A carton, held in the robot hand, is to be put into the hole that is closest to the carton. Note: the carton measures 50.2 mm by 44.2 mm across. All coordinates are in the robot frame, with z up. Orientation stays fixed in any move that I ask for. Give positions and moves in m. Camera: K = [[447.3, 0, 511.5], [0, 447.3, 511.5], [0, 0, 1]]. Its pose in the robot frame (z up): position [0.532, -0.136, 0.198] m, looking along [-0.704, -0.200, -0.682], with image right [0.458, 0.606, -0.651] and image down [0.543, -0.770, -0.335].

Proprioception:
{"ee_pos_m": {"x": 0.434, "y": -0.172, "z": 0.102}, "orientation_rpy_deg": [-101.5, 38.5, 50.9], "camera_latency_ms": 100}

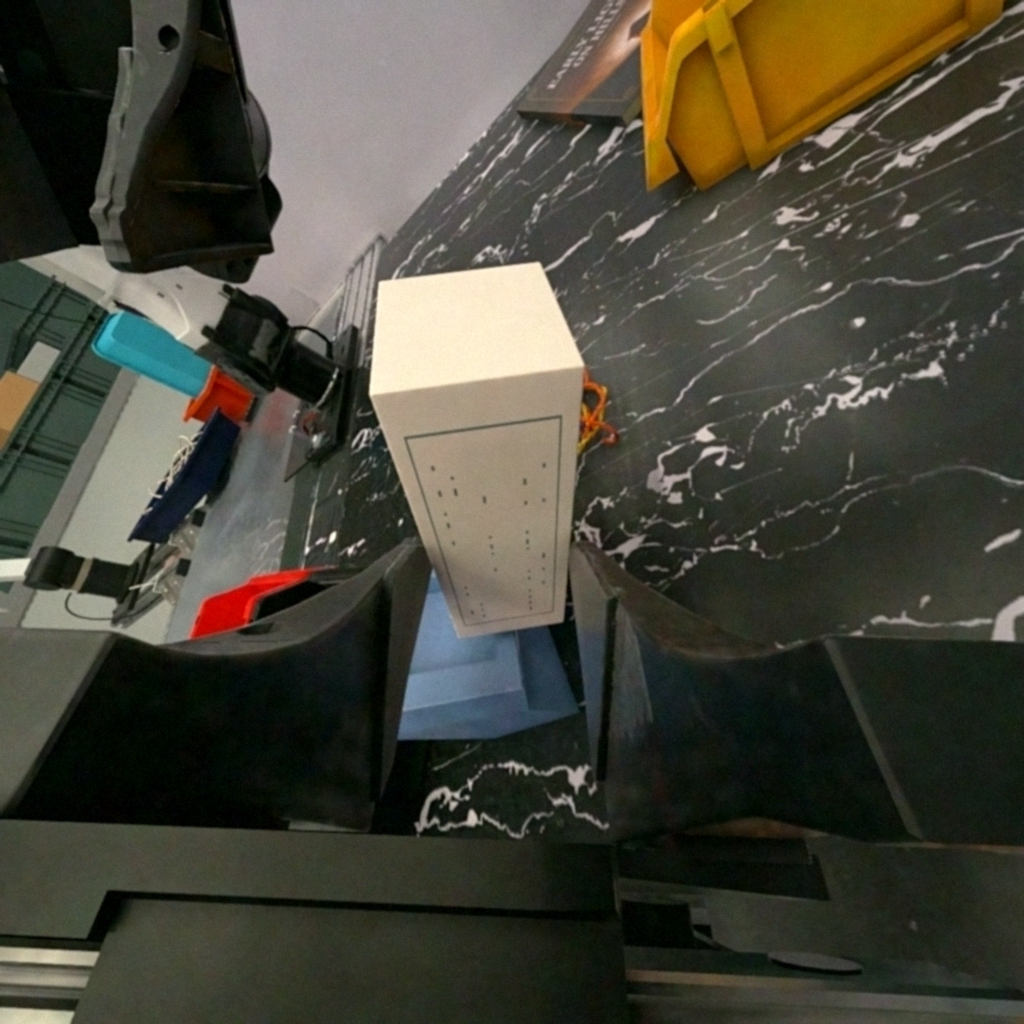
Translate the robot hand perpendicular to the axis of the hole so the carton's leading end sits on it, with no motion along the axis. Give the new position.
{"x": 0.427, "y": -0.196, "z": 0.121}
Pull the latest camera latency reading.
100 ms
